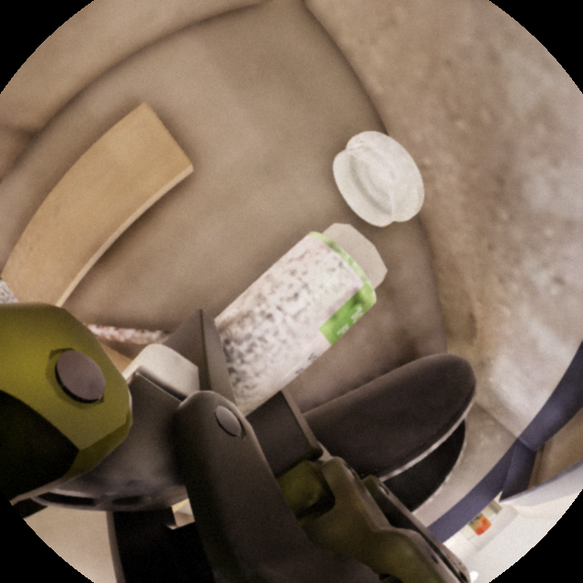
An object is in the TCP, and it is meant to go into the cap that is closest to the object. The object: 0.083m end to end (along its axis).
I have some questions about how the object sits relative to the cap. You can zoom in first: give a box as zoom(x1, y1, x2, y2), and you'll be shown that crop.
zoom(100, 110, 450, 460)
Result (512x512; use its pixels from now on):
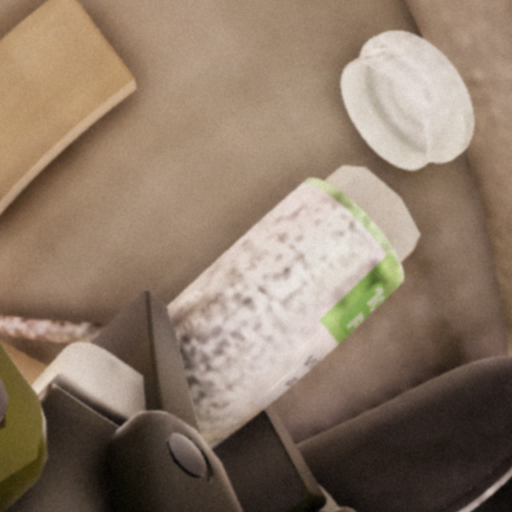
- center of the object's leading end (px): (379, 207)
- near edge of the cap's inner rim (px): (406, 93)
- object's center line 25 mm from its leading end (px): (292, 286)
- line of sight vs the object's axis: 69 degrees
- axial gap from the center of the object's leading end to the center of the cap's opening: 1.34 cm
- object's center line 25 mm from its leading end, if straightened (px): (285, 277)
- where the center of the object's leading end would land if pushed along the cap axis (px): (422, 175)
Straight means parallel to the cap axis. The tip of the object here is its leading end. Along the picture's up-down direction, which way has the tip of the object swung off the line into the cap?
Upward
